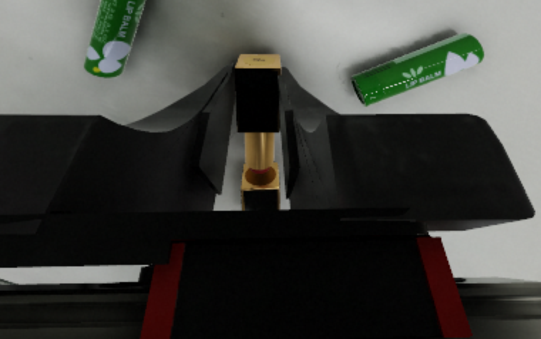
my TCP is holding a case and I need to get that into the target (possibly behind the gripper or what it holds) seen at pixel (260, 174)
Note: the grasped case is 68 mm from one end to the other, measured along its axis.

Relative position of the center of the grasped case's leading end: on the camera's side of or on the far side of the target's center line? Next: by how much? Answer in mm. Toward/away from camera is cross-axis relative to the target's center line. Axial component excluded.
3.1 mm to the camera's side
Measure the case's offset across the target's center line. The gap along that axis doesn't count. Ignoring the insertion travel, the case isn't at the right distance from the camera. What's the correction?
Move it farther from the camera.
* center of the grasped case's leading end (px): [259, 167]
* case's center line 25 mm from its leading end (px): [259, 131]
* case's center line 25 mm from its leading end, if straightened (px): [258, 130]
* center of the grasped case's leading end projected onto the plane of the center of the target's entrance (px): [260, 178]
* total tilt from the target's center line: 3°
